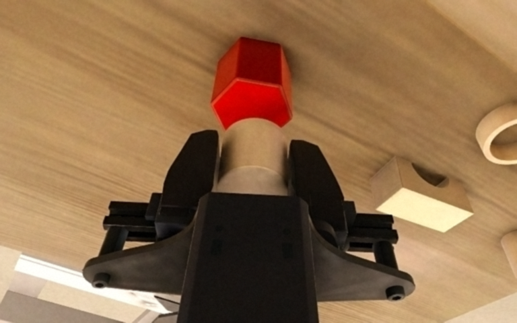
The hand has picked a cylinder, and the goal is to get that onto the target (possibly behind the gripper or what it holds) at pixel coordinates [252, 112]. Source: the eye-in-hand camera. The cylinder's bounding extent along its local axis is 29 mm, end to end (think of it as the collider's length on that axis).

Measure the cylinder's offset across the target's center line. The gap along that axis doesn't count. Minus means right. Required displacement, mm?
2.2 mm
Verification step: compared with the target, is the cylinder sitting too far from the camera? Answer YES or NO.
NO
